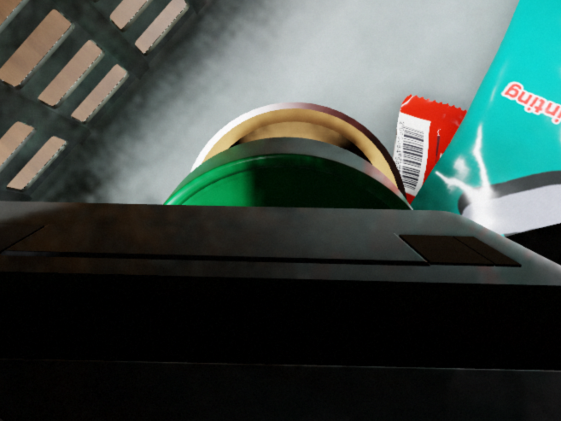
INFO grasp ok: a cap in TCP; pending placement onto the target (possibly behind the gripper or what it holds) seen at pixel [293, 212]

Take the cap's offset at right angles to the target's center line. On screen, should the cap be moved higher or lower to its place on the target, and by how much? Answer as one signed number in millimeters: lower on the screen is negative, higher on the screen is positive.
+14.9 mm
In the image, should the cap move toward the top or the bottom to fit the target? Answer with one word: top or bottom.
top
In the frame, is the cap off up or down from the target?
down
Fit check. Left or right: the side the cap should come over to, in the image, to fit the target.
Right
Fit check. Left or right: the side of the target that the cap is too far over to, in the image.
Left
